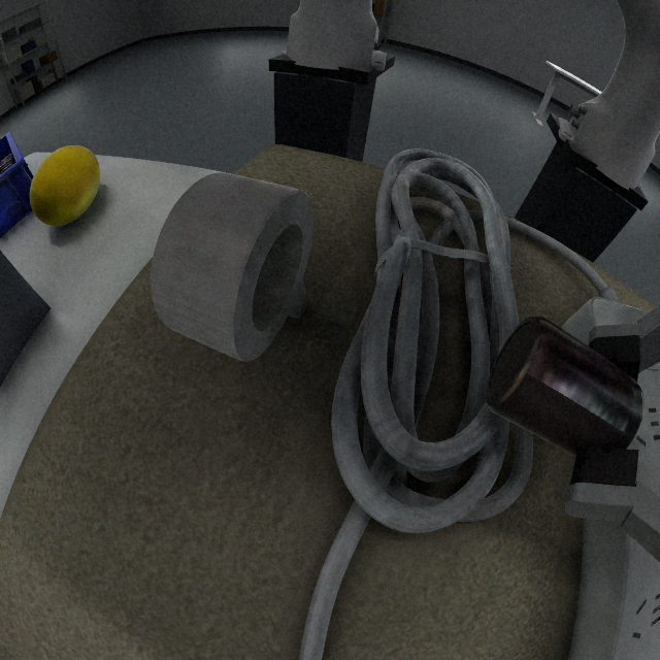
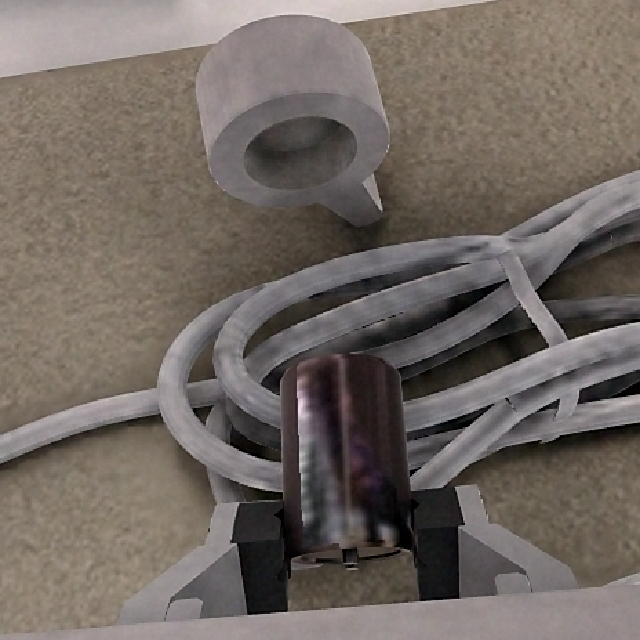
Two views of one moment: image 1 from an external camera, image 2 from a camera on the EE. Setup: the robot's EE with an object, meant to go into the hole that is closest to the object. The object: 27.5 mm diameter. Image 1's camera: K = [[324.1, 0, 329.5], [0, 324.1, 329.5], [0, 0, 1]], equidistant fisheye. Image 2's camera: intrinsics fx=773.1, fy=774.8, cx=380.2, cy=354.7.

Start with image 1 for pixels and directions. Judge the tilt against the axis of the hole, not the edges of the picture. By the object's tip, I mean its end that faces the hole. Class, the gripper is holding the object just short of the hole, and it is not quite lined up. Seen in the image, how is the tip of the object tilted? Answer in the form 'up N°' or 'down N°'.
up 7°
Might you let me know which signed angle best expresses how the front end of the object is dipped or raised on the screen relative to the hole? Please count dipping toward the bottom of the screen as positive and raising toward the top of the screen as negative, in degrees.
-7°
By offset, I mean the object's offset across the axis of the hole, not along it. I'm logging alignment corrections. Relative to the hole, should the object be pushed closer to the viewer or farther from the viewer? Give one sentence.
It should be pushed farther from the viewer.
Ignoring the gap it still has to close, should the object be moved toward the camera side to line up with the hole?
No
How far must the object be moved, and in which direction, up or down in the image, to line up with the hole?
1.2 mm down
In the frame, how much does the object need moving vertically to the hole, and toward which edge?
1.2 mm, toward the bottom edge
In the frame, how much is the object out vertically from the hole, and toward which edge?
1.2 mm, toward the top edge
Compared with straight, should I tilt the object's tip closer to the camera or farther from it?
Closer to the camera.
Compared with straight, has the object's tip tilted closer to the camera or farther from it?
Farther from the camera.
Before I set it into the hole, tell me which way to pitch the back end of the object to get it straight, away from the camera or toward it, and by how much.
Away from the camera by 5°
